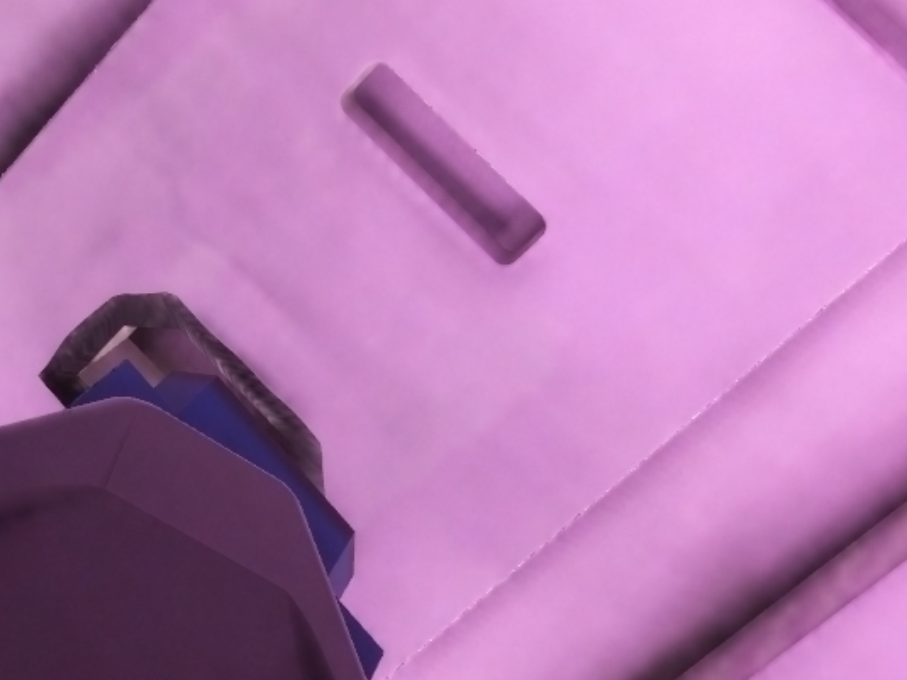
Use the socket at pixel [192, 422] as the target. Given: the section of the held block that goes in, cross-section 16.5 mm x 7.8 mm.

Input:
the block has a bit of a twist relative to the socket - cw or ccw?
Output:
cw
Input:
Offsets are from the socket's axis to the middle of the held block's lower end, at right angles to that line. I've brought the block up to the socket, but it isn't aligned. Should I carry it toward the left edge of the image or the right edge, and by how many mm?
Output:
The left edge, 11.5 mm
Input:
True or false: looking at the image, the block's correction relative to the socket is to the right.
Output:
False
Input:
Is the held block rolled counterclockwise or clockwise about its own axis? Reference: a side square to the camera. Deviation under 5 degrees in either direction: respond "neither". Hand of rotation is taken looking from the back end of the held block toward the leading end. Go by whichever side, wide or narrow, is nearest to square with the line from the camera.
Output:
Clockwise
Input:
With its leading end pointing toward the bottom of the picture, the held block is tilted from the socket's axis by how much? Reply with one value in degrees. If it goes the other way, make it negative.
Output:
-1.1
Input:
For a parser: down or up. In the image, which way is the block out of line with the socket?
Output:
up
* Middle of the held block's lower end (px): (242, 489)
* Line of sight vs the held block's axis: 29.4 degrees
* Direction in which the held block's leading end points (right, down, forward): [0.33, -0.21, 0.92]
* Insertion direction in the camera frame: [0.32, -0.20, 0.93]
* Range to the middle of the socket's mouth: 12.6 cm
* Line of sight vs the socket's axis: 27.7 degrees
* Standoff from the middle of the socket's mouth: 23.4 mm
